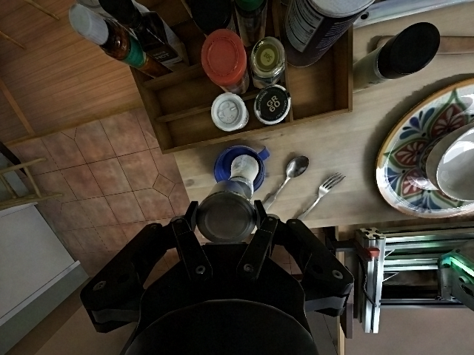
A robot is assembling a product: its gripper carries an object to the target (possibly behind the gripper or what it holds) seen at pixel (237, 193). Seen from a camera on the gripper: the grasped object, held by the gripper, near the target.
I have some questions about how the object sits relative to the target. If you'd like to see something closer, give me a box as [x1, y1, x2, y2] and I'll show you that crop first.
[180, 170, 280, 270]
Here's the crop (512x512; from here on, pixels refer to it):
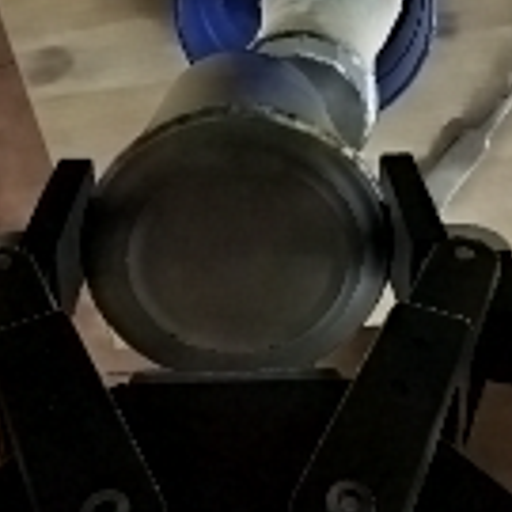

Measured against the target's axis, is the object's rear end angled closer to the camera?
Yes

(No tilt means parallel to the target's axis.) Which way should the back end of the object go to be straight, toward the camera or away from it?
Away from the camera, by 5°.

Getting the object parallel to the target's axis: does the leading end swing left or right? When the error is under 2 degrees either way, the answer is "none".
Right

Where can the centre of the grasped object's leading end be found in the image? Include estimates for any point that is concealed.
(242, 131)

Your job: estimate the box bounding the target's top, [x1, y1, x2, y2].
[222, 49, 371, 186]

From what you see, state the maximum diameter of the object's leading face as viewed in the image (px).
171

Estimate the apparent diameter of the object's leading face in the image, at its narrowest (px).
156

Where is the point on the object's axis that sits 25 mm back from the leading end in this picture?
(241, 172)

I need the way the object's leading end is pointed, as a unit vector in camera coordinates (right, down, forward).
[-0.05, -0.30, 0.95]

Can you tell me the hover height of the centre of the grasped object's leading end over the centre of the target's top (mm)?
11

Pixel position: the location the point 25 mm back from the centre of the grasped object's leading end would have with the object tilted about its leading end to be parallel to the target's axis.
(223, 175)

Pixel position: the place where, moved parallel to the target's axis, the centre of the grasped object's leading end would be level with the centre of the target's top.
(248, 114)
